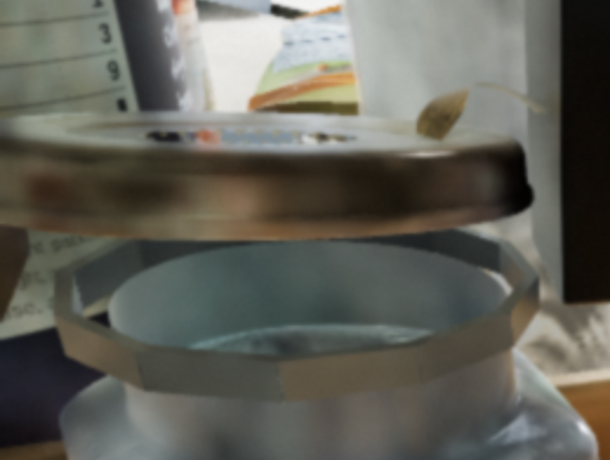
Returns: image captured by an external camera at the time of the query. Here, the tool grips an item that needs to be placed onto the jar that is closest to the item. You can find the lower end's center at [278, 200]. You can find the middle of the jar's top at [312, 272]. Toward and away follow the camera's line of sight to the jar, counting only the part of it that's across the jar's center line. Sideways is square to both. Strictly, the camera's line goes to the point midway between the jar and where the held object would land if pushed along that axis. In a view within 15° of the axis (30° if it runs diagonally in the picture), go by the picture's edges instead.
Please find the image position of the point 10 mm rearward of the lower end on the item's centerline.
[262, 97]

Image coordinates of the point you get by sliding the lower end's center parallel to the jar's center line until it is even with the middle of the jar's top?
[288, 258]

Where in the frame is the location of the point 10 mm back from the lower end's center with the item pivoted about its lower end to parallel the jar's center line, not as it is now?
[260, 99]

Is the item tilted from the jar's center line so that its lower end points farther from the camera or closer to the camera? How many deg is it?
closer, 9°

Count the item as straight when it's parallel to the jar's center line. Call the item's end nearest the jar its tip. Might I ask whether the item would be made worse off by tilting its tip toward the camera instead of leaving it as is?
Yes

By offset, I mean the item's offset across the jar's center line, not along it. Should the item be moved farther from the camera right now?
No

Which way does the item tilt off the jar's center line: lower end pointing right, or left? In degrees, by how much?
left, 1°

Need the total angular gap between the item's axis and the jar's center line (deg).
9°
